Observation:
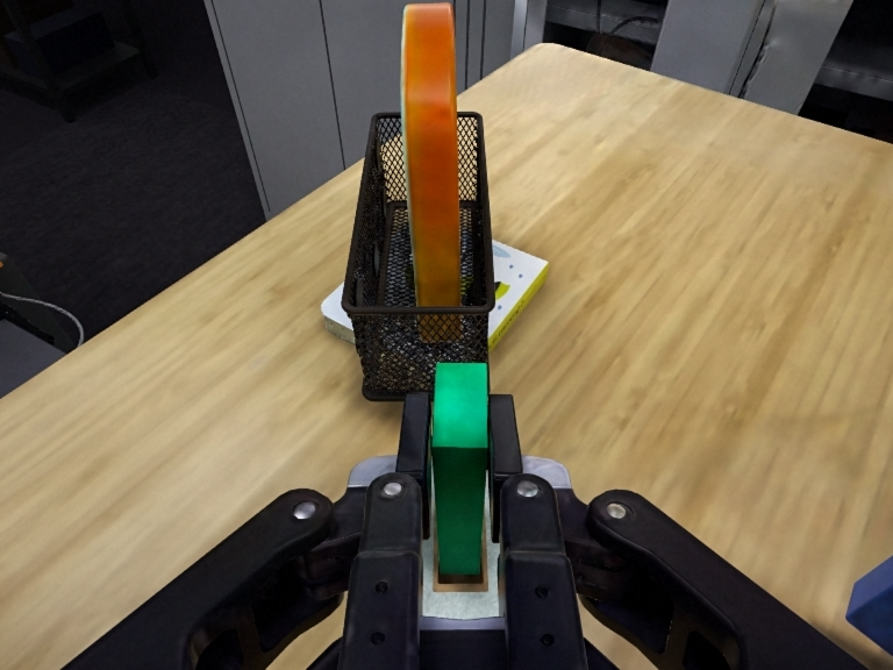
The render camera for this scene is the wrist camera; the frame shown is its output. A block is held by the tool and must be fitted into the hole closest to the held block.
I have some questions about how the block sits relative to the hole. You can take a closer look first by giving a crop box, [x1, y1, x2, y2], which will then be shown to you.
[330, 350, 600, 620]
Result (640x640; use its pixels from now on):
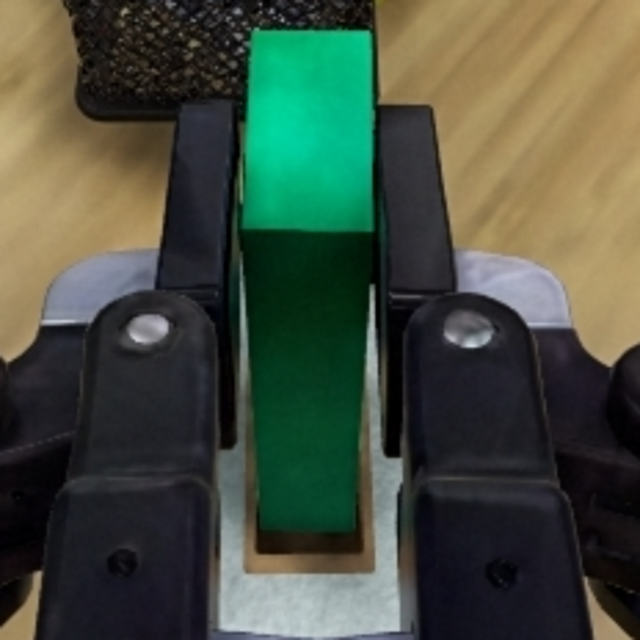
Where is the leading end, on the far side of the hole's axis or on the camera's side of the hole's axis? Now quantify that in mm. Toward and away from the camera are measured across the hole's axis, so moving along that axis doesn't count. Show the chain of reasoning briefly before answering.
Leading end at (308, 443), hole at (308, 456)
Gap along the axis ≈ 0.9 mm
Pushed straight in, it lands at (308, 446)
Its miss has a component of 10.2 px away from the camera
Scale that way ≈ 6.01 px/mm
Offset = 10.2 / 6.01 = 1.7 mm
Final answer: far side, 1.7 mm
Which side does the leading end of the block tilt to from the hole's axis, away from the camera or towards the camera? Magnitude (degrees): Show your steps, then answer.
If it were straight, the block would be seen about 22° from end-on
It's seen about 23° from end-on
Its tail end leans 23 - 22 = 1° away from the camera, so its leading end points towards the camera
Final answer: towards, 1°
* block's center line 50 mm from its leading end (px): (309, 290)
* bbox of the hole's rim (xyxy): [254, 366, 364, 554]
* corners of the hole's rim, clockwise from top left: (256, 366), (357, 366), (364, 553), (254, 554)
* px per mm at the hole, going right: 6.1
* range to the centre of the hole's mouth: 24.4 cm
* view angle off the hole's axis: 22°
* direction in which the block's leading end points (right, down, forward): [0.01, 0.67, 0.74]
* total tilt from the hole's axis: 1°
